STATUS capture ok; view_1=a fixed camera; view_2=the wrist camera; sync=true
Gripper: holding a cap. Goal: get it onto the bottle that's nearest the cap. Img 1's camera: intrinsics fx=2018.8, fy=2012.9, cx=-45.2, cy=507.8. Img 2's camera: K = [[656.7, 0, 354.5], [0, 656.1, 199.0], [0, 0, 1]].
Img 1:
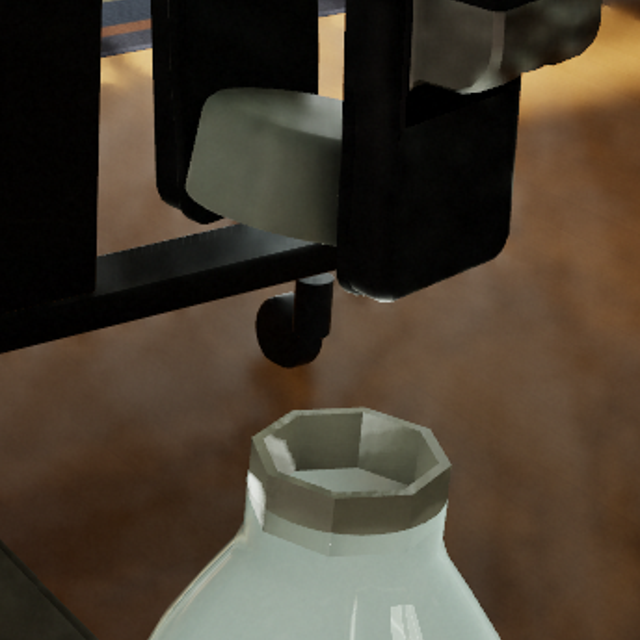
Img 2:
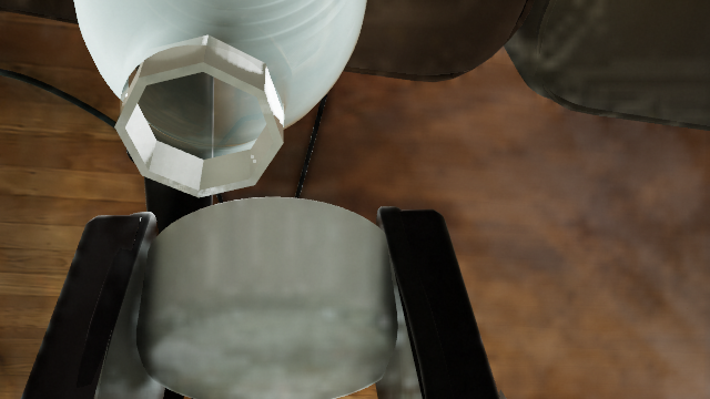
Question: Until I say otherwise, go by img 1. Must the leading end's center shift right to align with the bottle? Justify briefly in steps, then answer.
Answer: Leading end at [304, 212], bottle at [350, 450]
Gap along the axis ≈ 28.2 mm
Pushed straight on, it lands at [288, 417]
Its miss has a component of 64.1 px left
Scale that way ≈ 8.02 px/mm
Offset = 64.1 / 8.02 = 8.0 mm
=> yes
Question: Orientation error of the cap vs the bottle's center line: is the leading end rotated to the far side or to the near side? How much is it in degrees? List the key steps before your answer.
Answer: Leading end at [304, 212]
10 mm back along its center line: [323, 131]
If it were straight, that would be at [310, 133]
The difference has a component of 4.1 px to the far side
At about 2.79 px/mm, that's 4.1 / 2.79 = 1.5 mm
Its back end leans asin(1.5 / 10) = 9° that way, so its leading end points to the near side
=> near side, 9°
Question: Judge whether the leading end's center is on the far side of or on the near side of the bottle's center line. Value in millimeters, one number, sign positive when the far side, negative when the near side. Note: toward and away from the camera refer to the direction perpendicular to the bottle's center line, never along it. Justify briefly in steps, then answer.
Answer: Img 1: leading end at [304, 212], bottle at [350, 450]
Img 2: leading end at [274, 269], bottle at [200, 135]
Let g be the gap along the axis, d the offset away from img 1's camera, and s the offset to the right in img 1
s ≈ -8.0 mm
In img 1 it looks 28.4 mm out along the axis: 0.88 g + 0.47 d + 0.01 s = 28.4
In img 2 it looks 10.8 mm across the axis (right is positive): 0.84 d - 0.54 s = 10.8
Solving: g = 28.2 mm, d = 7.7 mm
=> 7.7
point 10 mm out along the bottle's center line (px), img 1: [357, 378]
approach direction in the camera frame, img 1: [0.01, 0.87, 0.50]
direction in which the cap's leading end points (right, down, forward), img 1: [-0.16, 0.91, 0.39]
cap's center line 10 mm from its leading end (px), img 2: [274, 347]
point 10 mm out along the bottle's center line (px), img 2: [194, 177]
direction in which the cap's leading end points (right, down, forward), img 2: [-0.07, -0.80, 0.60]
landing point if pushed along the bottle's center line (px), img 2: [274, 133]
